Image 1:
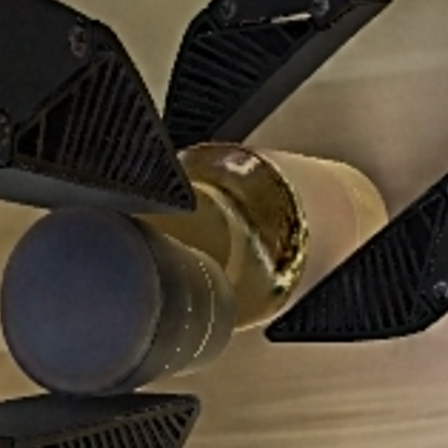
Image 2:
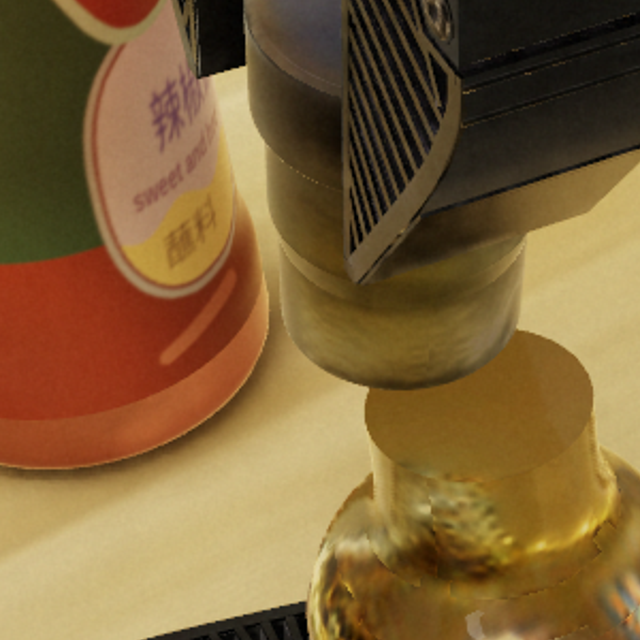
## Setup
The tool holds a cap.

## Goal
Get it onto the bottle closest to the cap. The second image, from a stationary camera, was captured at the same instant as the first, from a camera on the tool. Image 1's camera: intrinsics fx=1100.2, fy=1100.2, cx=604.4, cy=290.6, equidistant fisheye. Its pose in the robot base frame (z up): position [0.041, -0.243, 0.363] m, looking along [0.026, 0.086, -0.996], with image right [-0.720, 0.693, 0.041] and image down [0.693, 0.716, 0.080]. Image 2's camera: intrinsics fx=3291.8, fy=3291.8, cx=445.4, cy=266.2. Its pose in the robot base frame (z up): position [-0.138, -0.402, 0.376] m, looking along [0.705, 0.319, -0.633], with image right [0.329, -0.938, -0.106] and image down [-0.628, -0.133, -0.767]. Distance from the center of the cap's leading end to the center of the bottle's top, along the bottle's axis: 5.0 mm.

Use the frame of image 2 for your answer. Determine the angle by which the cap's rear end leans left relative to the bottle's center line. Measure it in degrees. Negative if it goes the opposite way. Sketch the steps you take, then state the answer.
Leading end at (401, 304)
10 mm back along its center line: (401, 238)
If it were straight, that would be at (390, 233)
The difference has a component of 9.8 px right
At about 9.31 px/mm, that's 9.8 / 9.31 = 1.1 mm
Its rear end leans asin(1.1 / 10) = 6° that way, so its leading end points left
Answer: -6
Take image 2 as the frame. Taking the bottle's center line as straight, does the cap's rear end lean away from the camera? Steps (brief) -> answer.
Leading end at (401, 304)
10 mm back along its center line: (401, 238)
If it were straight, that would be at (390, 233)
The difference has a component of 5.4 px toward the camera
At about 5.81 px/mm, that's 5.4 / 5.81 = 0.9 mm
Its rear end leans asin(0.9 / 10) = 5° that way, so its leading end points away from the camera
Answer: No
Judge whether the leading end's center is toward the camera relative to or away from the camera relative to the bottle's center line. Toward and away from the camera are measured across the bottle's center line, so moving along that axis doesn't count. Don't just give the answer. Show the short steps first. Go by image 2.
Image 2: leading end at (401, 304), bottle at (479, 402)
Image 1: leading end at (178, 310), bottle at (175, 242)
Let g be the gap along the axis, d the offset away from image 2's camera, and s the offset to the right in image 2
s ≈ -6.8 mm
In image 2 it looks 11.8 mm out along the axis: 0.75 g + 0.67 d + 0.01 s = 11.8
In image 1 it looks 14.0 mm across the axis (down is positive): 0.89 d - 0.45 s = 14.0
Solving: g = 4.8 mm, d = 12.3 mm
Answer: Away
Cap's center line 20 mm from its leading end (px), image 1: (137, 307)
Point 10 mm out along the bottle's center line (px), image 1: (159, 244)
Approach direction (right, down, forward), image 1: [-0.04, -0.08, 1.00]
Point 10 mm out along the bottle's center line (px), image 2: (469, 332)
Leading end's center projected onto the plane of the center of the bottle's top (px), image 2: (406, 338)
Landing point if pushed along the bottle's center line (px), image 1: (186, 308)
